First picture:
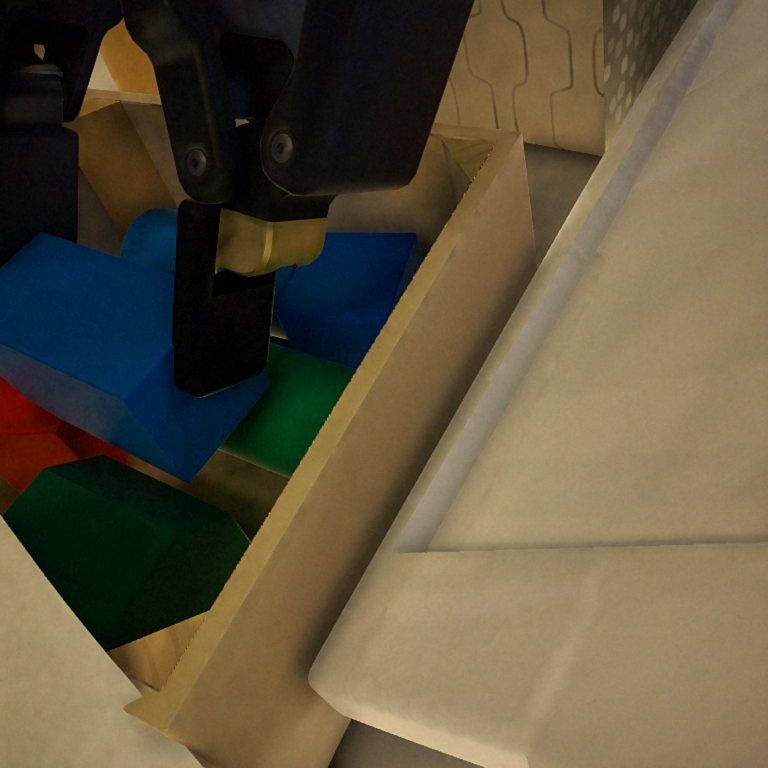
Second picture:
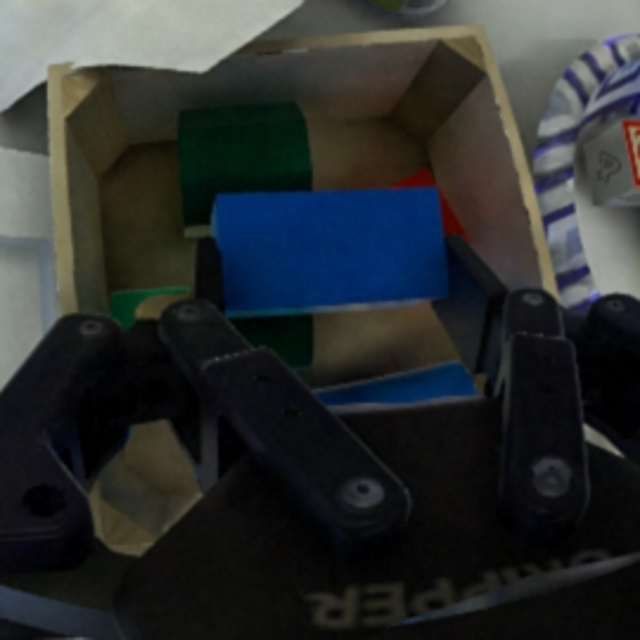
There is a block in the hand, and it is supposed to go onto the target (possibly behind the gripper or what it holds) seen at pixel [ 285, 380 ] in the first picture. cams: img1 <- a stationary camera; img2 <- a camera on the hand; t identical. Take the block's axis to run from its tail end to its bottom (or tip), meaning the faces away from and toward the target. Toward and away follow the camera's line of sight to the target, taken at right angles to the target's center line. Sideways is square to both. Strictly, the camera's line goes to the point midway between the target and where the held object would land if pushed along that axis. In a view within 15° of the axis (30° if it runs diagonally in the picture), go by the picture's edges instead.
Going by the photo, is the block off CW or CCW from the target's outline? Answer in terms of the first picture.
It's off 3° CW.
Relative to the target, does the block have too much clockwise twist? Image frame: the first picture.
Yes.
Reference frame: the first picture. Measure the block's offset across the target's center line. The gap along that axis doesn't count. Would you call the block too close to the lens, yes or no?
No
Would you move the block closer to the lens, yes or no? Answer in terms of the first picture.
Yes
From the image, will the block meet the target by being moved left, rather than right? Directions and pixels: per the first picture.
No
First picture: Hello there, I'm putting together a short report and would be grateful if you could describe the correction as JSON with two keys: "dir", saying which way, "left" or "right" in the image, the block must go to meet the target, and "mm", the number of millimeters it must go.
{"dir": "right", "mm": 28.3}
